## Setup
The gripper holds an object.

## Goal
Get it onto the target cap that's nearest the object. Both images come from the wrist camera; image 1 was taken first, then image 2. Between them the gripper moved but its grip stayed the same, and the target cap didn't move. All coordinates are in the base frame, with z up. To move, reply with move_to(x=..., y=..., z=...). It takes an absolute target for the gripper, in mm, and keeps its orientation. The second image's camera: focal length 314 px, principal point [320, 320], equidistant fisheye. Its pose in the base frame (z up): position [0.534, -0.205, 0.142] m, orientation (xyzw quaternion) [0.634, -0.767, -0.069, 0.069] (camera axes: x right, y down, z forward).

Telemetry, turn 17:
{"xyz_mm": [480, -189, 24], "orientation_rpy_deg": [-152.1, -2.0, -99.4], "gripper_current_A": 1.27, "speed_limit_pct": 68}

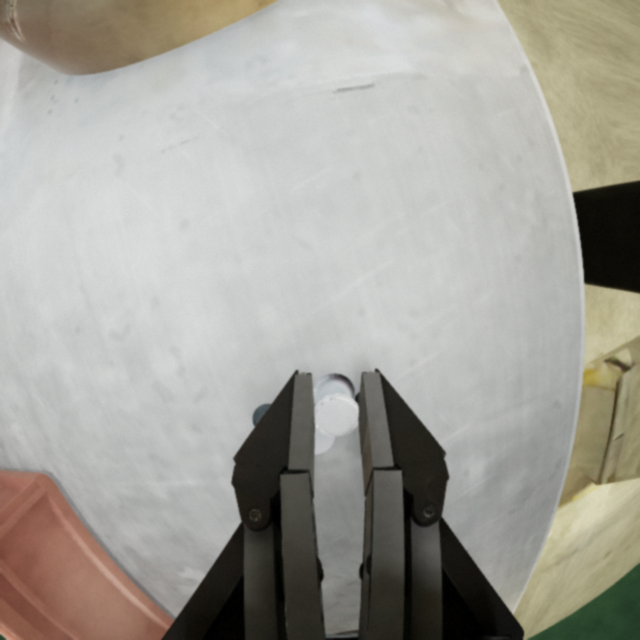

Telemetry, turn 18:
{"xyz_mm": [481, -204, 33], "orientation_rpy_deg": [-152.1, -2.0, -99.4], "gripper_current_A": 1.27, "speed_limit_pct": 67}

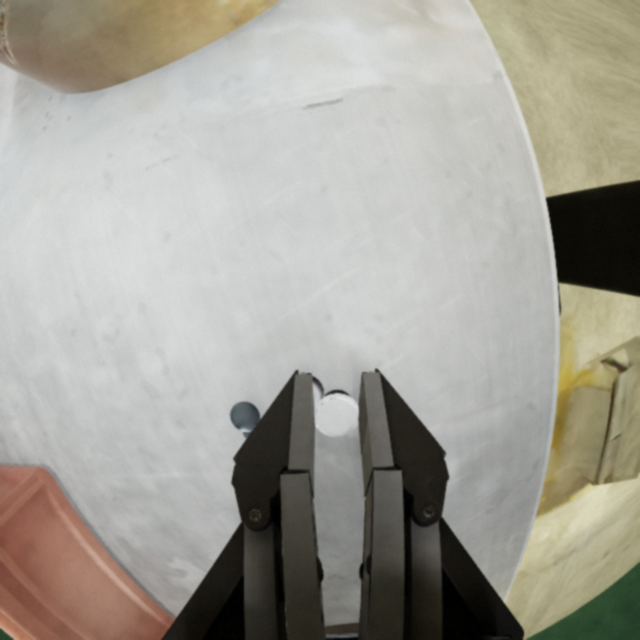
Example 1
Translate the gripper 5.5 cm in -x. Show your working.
Now at [481, -204, 33]
Move by [-55, 0, 0]
x: 481 - 55 = 426
y: -204 + 0 = -204
z: 33 + 0 = 33
Final answer: move_to(x=426, y=-204, z=33)

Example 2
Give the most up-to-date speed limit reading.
67%

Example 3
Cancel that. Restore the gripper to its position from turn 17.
move_to(x=480, y=-189, z=24)
